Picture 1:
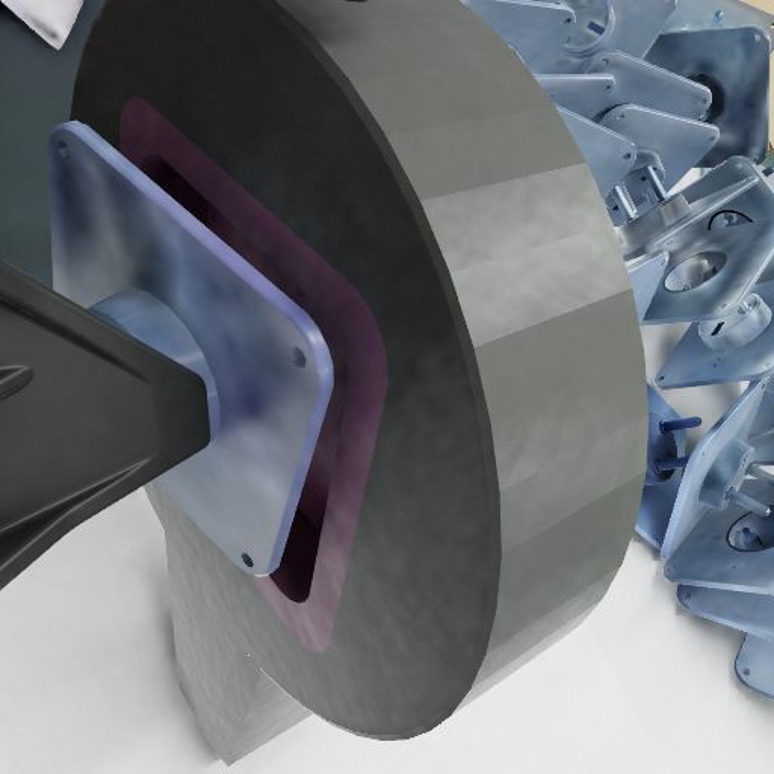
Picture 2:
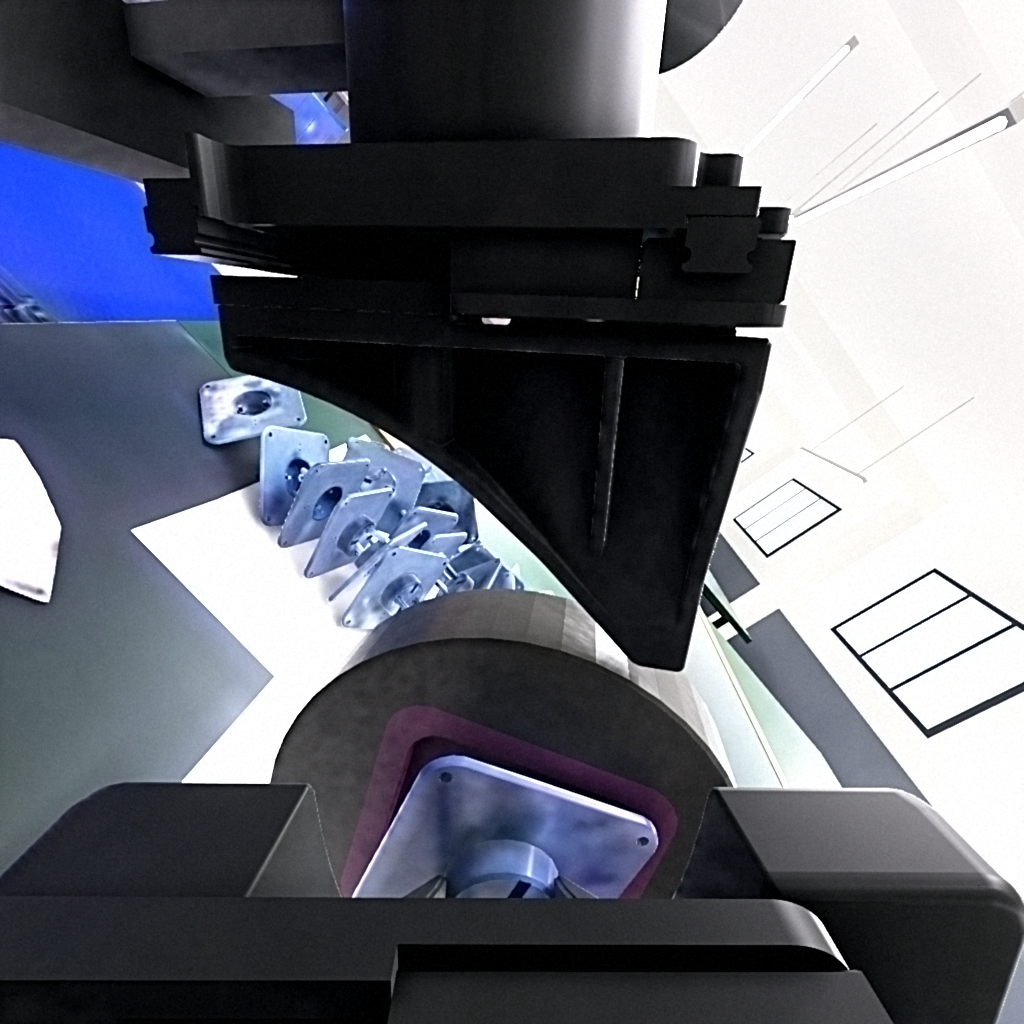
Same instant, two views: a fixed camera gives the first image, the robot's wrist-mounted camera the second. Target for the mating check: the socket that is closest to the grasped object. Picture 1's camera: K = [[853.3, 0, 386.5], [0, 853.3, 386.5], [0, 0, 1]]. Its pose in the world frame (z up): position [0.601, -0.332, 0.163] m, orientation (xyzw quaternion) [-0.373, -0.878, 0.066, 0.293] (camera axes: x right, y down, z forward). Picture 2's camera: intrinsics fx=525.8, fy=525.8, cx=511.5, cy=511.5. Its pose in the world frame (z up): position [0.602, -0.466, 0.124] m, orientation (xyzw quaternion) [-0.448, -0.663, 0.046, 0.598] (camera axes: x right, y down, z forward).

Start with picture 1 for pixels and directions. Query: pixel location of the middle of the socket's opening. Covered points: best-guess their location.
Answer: (222, 383)
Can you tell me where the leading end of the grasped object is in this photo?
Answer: (177, 362)
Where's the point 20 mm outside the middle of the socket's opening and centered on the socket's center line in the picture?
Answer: (121, 417)
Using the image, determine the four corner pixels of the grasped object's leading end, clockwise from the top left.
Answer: (60, 97), (349, 344), (275, 586), (68, 374)
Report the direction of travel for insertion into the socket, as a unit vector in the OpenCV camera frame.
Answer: [0.77, -0.30, 0.56]
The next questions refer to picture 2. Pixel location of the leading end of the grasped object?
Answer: (501, 868)
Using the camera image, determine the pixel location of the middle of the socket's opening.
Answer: (495, 858)
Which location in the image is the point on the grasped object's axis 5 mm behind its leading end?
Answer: (501, 887)
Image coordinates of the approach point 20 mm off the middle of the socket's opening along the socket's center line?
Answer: (482, 929)
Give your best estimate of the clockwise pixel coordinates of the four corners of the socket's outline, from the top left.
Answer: (415, 726), (652, 814), (567, 976), (361, 896)
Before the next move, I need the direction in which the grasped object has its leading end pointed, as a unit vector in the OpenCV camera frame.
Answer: [-0.03, -0.36, 0.93]
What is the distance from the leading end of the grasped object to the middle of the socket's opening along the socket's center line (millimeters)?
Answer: 9.8 mm
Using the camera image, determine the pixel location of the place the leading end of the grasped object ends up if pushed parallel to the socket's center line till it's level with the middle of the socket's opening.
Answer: (506, 836)
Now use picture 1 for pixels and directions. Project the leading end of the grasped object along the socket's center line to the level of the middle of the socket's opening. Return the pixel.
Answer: (226, 347)
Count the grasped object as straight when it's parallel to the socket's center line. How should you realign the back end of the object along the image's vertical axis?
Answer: Tilt it up
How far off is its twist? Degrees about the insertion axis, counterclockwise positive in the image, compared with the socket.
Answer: -8
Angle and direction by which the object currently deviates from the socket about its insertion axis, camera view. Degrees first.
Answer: 8° clockwise
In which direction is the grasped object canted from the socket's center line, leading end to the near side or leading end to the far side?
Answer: far side
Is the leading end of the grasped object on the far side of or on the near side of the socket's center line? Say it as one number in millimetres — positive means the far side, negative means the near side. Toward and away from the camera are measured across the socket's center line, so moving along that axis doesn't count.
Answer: -6.6
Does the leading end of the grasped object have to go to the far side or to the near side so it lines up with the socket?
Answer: far side
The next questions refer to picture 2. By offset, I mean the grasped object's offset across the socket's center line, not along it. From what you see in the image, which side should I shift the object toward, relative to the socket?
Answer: The left
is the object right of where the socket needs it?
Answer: yes
